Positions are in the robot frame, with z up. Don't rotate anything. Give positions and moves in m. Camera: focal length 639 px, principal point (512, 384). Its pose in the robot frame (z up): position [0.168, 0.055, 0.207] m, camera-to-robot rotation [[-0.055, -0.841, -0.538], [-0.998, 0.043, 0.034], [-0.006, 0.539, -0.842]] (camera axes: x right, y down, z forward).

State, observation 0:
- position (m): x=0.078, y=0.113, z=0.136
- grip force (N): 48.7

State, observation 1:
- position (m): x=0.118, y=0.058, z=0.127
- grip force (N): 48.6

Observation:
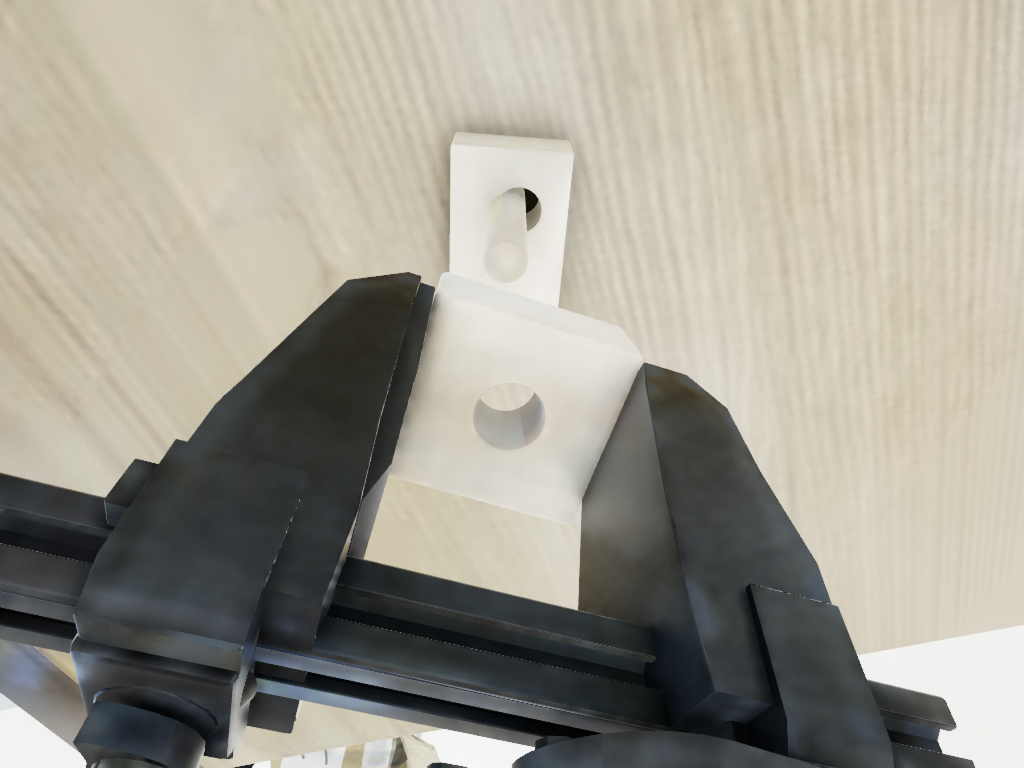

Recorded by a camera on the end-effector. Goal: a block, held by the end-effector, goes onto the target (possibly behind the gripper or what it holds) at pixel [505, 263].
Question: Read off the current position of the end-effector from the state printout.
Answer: x=0.118, y=0.058, z=0.127

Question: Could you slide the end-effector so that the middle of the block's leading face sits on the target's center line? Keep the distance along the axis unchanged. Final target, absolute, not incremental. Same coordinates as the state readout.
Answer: x=0.125, y=0.058, z=0.127
